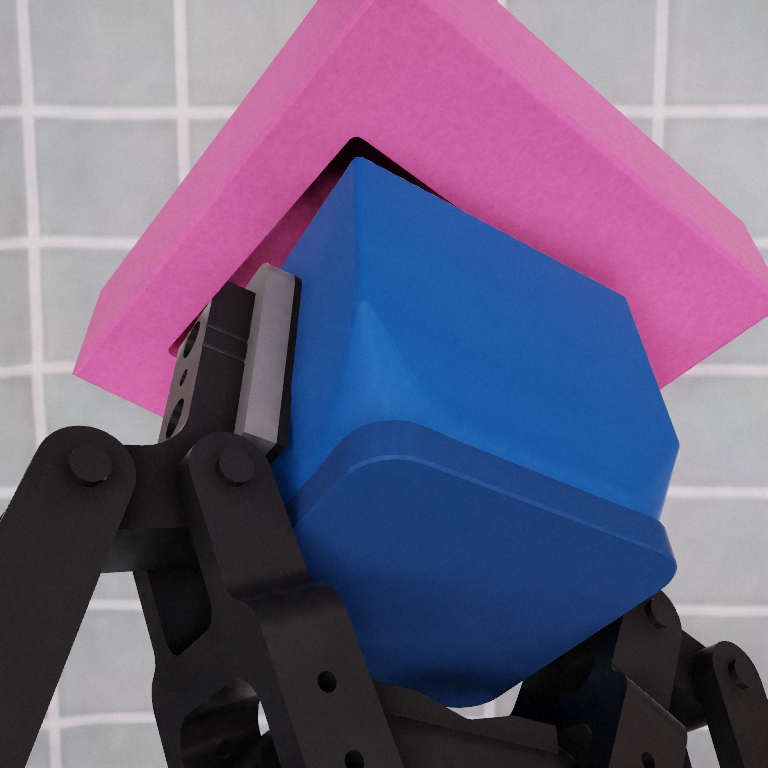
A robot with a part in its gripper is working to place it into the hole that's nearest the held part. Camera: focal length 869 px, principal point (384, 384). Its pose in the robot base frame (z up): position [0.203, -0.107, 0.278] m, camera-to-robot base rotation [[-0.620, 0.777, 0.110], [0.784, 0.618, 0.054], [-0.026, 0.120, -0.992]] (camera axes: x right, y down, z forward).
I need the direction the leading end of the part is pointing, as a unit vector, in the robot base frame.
[-0.45, -0.43, -0.78]
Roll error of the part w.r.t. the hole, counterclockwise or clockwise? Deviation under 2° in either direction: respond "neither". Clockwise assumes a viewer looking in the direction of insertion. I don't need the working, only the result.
Counterclockwise
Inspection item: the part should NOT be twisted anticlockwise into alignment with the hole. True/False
True
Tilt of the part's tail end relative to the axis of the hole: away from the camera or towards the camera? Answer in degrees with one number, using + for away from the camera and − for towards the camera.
0
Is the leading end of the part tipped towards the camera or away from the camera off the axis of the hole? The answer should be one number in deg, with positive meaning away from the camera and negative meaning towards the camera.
0
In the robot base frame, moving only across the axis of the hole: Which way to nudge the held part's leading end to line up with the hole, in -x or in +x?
+x
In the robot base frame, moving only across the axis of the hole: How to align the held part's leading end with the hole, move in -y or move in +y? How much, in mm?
2.5 mm -y
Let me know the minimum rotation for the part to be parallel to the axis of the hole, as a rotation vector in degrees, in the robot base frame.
[1, 0, -1]
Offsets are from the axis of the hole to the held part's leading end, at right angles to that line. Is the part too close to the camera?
Yes.
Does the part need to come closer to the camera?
No.
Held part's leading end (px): (409, 341)
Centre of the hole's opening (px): (381, 333)
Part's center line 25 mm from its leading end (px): (417, 434)
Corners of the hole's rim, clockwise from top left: (355, 133), (604, 314), (400, 473), (165, 352)
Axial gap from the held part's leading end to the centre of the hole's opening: 6.6 mm
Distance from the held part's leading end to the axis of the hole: 6.6 mm
